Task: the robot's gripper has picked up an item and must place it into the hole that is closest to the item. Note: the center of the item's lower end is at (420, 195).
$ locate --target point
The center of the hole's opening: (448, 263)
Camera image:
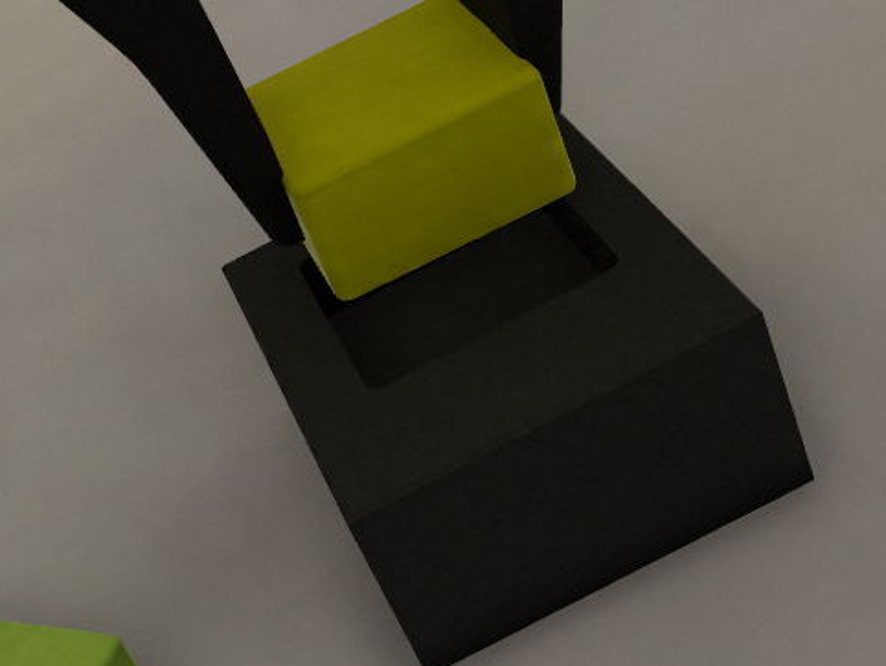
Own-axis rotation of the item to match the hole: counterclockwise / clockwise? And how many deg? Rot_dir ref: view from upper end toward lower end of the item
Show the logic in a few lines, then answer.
Across its lower end, its midline runs from (307, 251) to (533, 140)
Matched to the hole, that would run from (307, 251) to (533, 140)
So it's rolled about 0°
Final answer: 0°
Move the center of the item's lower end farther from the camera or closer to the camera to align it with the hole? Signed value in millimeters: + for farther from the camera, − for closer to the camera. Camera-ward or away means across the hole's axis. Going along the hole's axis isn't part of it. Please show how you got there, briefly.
Lower end at (420, 195), hole at (448, 263)
Gap along the axis ≈ 8.3 mm
Pushed straight in, it lands at (445, 253)
Its miss has a component of 10.8 px farther from the camera
Scale that way ≈ 4.83 px/mm
Offset = 10.8 / 4.83 = 2.2 mm
Final answer: -2.2
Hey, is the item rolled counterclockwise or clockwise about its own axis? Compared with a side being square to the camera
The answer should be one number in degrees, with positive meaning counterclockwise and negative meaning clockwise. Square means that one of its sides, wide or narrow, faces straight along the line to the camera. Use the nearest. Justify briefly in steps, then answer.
Across its lower end, its midline runs from (307, 251) to (533, 140)
Square to the camera, that would run from (303, 243) to (539, 147)
So it's rolled about 8° counterclockwise
Final answer: 8
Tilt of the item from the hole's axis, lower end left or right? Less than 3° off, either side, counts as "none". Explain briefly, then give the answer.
Lower end at (420, 195)
10 mm back along its center line: (390, 121)
If it were straight, that would be at (388, 123)
The difference has a component of 2.3 px right
At about 9.3 px/mm, that's 2.3 / 9.3 = 0.2 mm
Its upper end leans asin(0.2 / 10) = 1° that way, so its lower end points left
Final answer: none
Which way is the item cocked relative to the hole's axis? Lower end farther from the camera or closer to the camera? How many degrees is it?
closer, 1°
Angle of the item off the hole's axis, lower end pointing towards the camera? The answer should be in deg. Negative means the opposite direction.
1
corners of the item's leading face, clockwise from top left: (276, 200), (489, 95), (583, 191), (342, 309)
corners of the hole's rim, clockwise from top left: (295, 264), (518, 148), (623, 262), (369, 393)
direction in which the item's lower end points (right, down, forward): [0.37, 0.76, 0.53]
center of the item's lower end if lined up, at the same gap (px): (423, 205)
